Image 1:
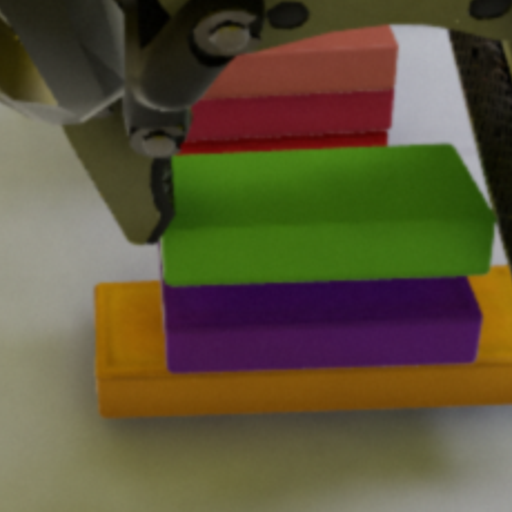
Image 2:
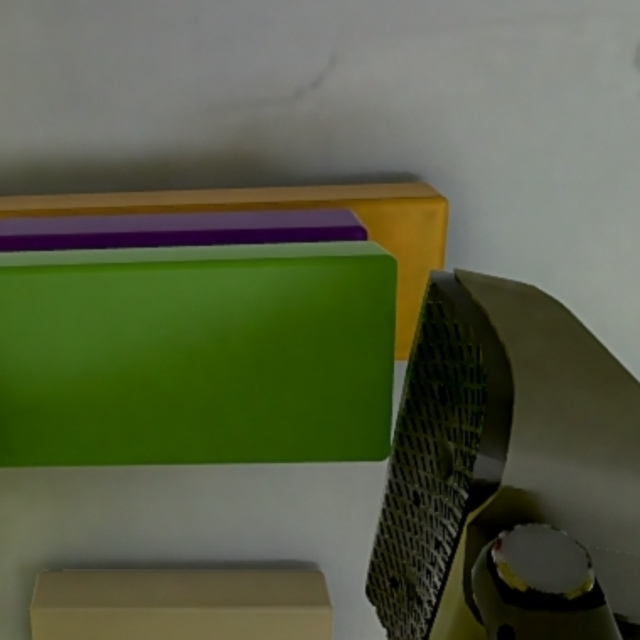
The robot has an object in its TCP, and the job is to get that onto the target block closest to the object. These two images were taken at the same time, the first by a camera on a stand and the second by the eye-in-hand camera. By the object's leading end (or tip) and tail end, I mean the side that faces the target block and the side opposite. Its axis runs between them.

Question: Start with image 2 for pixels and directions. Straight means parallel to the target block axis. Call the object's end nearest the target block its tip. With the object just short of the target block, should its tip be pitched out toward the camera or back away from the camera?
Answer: Out toward the camera
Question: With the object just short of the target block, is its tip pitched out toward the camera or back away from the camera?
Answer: Back away from the camera
